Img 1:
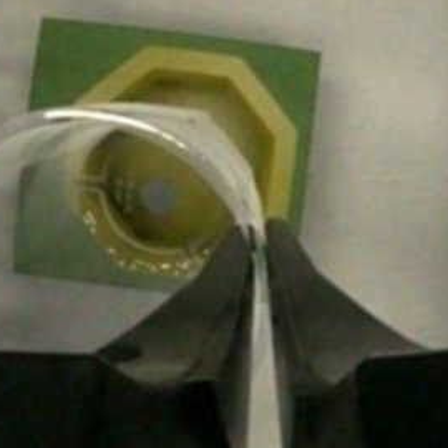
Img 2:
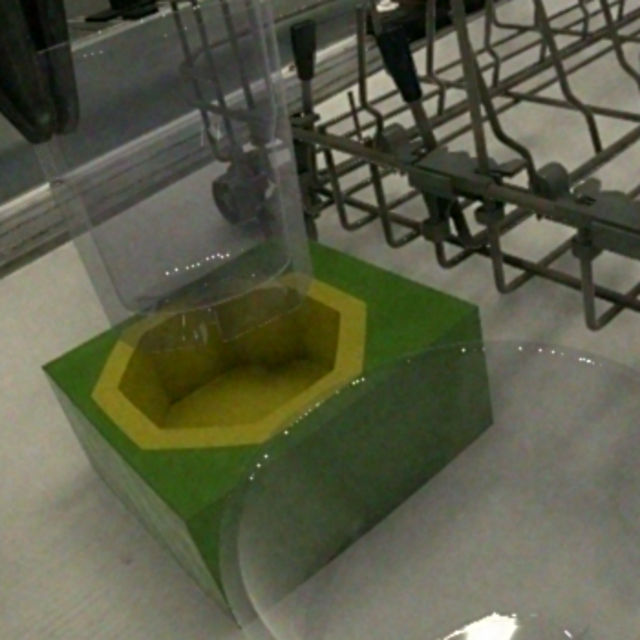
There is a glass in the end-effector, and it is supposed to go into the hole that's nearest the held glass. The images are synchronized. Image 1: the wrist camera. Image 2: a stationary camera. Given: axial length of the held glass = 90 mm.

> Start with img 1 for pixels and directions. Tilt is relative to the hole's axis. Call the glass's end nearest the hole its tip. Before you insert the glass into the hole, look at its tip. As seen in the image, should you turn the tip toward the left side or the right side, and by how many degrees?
The left side, 9 degrees
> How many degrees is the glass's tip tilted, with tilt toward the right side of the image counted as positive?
9°
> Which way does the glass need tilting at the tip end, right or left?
Left
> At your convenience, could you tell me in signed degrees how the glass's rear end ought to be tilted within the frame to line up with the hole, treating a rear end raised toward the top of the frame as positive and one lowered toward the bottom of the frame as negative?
+12°
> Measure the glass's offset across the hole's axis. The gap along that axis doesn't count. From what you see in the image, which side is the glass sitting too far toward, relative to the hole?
The left
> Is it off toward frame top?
No
